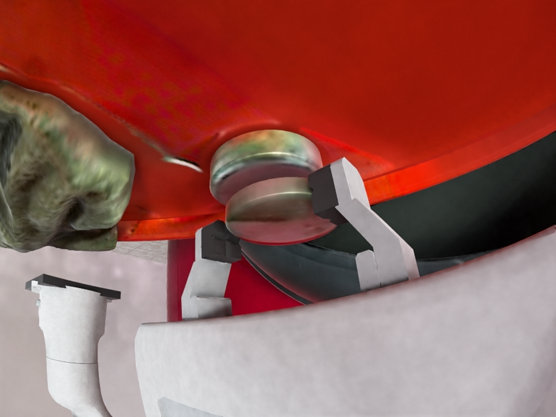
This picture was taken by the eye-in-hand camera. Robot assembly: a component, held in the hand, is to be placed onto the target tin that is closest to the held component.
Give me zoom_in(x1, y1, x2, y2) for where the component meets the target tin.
zoom_in(130, 20, 410, 300)
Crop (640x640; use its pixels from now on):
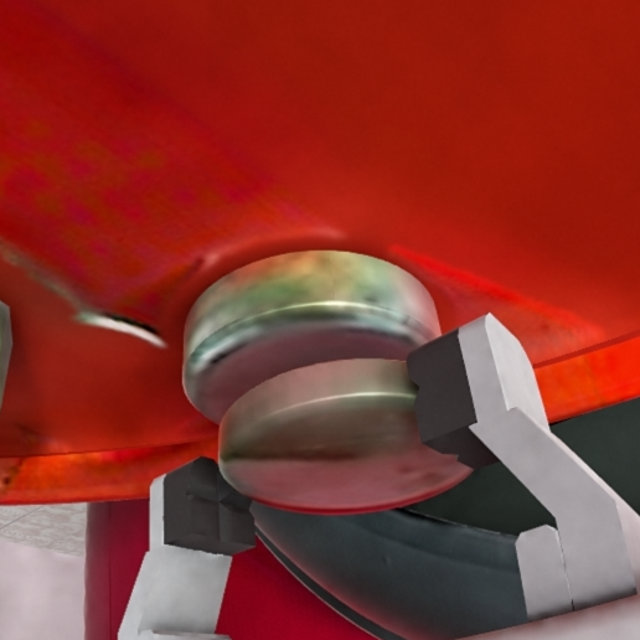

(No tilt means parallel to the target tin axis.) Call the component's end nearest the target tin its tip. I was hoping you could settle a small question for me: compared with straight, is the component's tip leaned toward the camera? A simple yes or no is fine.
No

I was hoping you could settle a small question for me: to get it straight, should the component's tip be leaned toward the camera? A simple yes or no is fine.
Yes

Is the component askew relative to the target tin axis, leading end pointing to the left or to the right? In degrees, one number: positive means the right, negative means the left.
1.5

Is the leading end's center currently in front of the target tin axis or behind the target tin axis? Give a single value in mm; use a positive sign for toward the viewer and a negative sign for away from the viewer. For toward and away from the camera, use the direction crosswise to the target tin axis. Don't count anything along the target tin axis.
0.4

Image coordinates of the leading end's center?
(351, 431)

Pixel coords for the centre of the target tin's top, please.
(316, 386)

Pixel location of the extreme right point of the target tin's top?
(447, 373)

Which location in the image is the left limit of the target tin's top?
(186, 401)

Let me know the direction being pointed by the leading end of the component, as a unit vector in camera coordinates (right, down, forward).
[-0.07, -0.88, 0.47]

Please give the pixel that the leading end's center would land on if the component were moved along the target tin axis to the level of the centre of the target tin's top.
(346, 382)

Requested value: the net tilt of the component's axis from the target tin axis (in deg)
2.9°
